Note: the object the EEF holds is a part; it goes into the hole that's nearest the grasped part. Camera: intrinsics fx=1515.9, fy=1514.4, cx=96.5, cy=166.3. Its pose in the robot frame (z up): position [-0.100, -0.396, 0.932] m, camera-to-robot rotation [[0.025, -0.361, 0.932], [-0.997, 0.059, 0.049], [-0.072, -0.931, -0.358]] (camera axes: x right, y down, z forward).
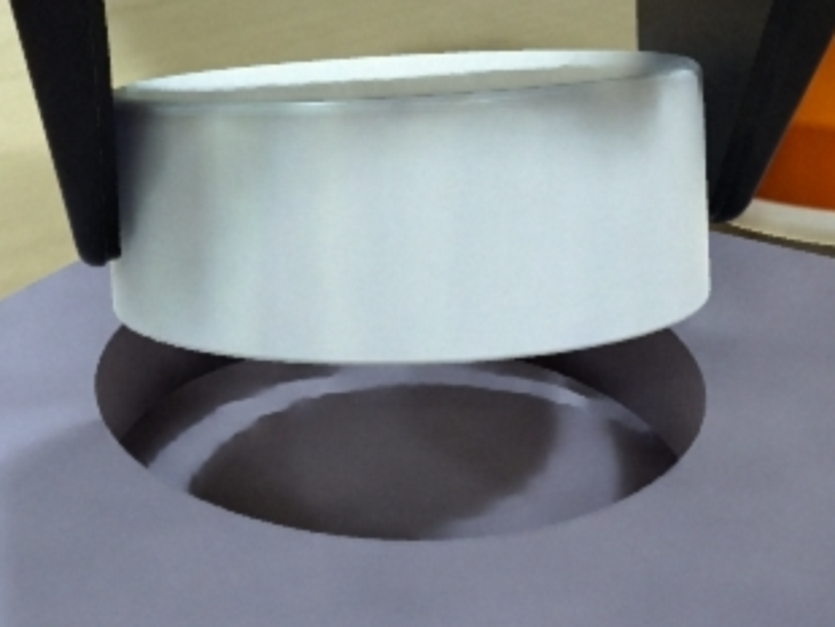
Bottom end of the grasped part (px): (400, 292)
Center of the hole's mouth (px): (389, 365)
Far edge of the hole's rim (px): (389, 244)
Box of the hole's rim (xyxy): [95, 244, 705, 539]
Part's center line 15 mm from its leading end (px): (391, 99)
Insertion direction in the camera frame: [0.07, 0.93, 0.36]
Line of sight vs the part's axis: 78 deg
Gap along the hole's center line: 0.0065 m
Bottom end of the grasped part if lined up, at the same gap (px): (388, 291)
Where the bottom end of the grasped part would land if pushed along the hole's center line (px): (400, 367)

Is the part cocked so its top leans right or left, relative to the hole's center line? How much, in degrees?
Left, 2 deg

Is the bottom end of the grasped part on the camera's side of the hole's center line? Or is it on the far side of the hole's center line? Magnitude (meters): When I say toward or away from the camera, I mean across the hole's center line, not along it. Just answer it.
Camera's side, 0.0002 m

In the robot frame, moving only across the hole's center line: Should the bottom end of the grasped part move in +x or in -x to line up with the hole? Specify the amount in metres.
+x, 0.0003 m

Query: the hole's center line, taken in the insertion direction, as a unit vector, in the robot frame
[0.00, 0.00, -1.00]

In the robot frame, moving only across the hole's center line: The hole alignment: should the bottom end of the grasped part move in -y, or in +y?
+y

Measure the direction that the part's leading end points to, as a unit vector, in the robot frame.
[-0.24, 0.00, -0.97]

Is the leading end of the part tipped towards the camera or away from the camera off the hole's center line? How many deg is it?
Towards, 14 deg

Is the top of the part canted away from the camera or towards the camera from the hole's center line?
Away
